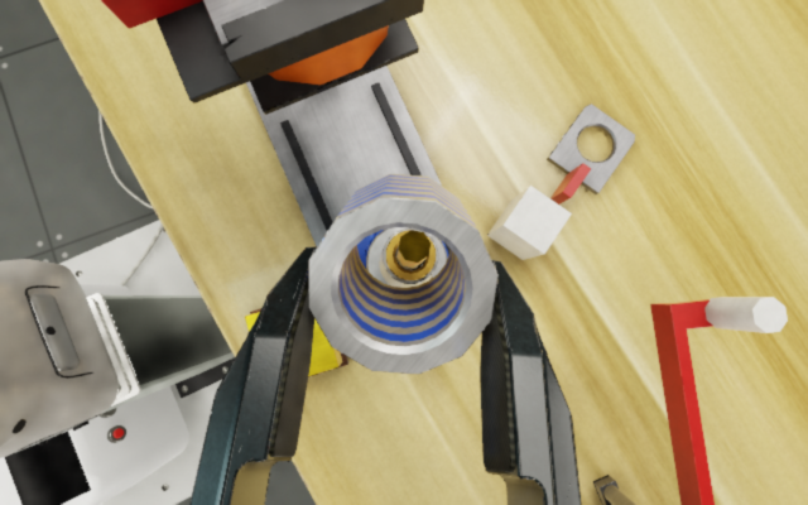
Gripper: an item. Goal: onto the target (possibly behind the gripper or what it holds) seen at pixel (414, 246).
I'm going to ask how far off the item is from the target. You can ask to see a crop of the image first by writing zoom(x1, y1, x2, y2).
zoom(290, 110, 520, 340)
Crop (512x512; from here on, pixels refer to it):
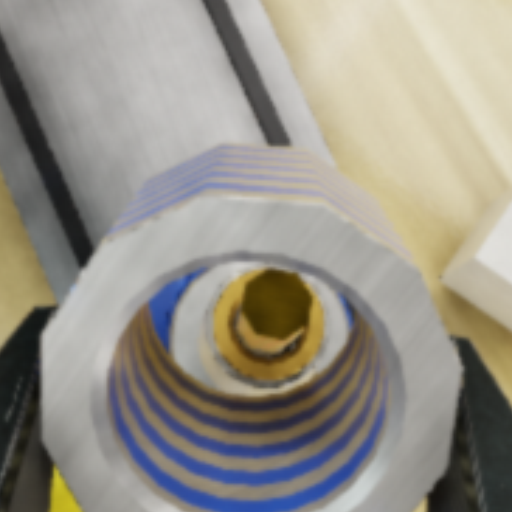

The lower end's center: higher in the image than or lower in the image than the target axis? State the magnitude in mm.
0 mm

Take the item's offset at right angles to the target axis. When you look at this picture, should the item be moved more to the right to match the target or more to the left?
right

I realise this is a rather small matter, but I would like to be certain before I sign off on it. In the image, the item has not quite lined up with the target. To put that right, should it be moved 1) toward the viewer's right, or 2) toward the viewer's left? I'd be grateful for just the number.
1

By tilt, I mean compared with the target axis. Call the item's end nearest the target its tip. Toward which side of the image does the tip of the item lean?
Right

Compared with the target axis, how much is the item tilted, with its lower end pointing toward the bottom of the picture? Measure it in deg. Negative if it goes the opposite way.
-23

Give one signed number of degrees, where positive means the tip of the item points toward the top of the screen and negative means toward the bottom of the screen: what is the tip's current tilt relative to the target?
23

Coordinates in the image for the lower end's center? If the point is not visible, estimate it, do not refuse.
[253, 296]

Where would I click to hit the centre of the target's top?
[277, 304]

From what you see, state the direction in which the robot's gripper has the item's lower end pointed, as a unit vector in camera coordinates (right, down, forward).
[0.01, -0.30, 0.96]

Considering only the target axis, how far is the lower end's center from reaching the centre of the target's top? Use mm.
Unclear when looking along the axis: about 0 to 13 mm. A look from the side would help.

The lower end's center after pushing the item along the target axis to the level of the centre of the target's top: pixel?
[251, 303]
